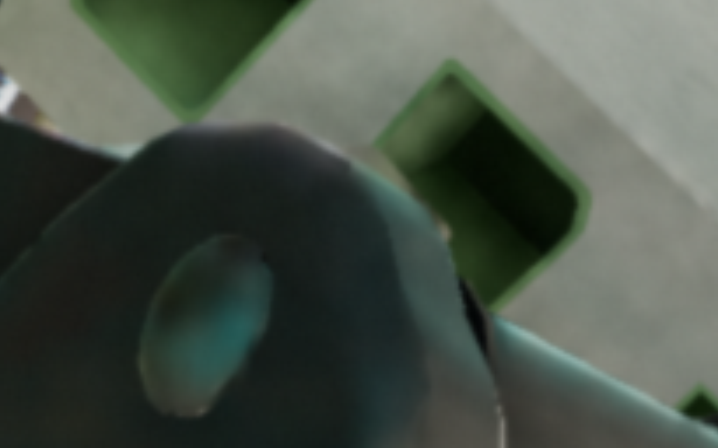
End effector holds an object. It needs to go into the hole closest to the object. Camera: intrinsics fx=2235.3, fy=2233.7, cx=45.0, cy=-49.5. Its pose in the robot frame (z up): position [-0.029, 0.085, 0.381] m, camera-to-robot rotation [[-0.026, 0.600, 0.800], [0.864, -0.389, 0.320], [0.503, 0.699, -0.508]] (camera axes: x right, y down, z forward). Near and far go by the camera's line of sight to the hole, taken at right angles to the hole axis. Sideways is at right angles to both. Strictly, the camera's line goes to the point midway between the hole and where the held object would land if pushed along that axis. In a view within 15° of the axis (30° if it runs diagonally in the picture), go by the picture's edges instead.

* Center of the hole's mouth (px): (442, 221)
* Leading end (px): (356, 251)
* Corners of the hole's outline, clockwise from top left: (450, 70), (591, 208), (434, 370), (303, 234)
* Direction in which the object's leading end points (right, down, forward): [0.56, 0.06, 0.83]
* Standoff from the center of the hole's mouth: 8.6 mm
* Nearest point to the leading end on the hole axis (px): (407, 243)
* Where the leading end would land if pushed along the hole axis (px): (392, 230)
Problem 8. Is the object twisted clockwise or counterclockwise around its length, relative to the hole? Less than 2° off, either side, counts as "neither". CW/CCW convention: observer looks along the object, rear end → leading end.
neither
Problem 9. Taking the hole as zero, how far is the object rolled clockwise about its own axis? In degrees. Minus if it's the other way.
-1
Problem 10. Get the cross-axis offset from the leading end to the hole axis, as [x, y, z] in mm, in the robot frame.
[-3.1, 3.3, 2.9]
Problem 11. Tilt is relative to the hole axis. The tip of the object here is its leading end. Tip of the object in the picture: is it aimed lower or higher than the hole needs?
lower
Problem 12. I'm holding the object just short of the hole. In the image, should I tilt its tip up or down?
Up
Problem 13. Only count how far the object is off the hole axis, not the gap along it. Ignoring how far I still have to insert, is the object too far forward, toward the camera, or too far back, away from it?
It's too far back.
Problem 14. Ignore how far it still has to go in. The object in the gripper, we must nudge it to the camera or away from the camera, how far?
To the camera, 5.1 mm.
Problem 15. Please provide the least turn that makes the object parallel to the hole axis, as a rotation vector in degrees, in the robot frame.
[-6, 7, 6]
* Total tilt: 11°
